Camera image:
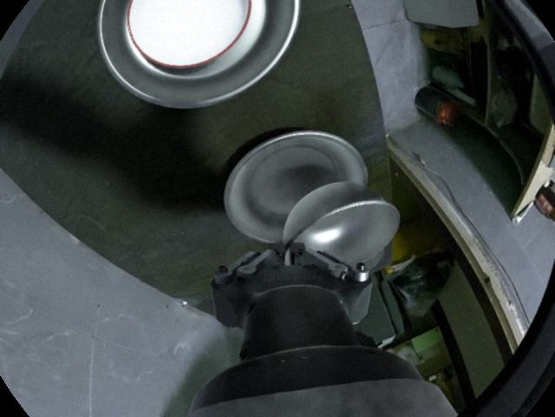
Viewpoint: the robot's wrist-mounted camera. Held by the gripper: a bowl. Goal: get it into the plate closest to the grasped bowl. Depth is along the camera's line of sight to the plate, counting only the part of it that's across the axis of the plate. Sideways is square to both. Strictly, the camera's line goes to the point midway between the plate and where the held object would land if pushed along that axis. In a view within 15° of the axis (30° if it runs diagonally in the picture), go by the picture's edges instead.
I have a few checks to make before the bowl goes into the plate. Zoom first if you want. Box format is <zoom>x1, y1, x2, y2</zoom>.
<zoom>190, 10, 490, 310</zoom>
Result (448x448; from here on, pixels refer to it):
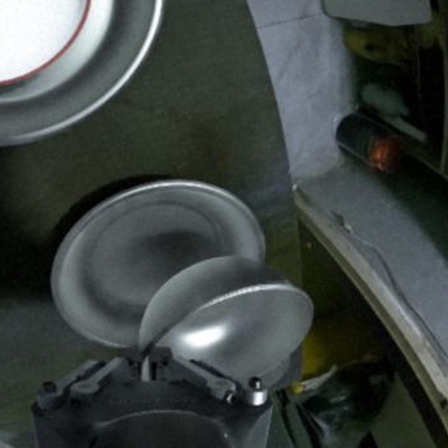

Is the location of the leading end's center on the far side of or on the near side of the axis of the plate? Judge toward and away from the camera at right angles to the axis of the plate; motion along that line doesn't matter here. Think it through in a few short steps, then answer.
Leading end at (205, 297), plate at (164, 284)
Gap along the axis ≈ 14.8 mm
Pushed straight in, it lands at (199, 283)
Its miss has a component of 12.6 px to the far side
Scale that way ≈ 0.92 px/mm
Offset = 12.6 / 0.92 = 13.7 mm
Answer: far side

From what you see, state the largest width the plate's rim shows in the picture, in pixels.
205

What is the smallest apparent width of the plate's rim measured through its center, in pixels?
151

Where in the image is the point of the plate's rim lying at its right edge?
(259, 246)

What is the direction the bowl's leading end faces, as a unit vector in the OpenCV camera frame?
[-0.19, -0.72, 0.66]
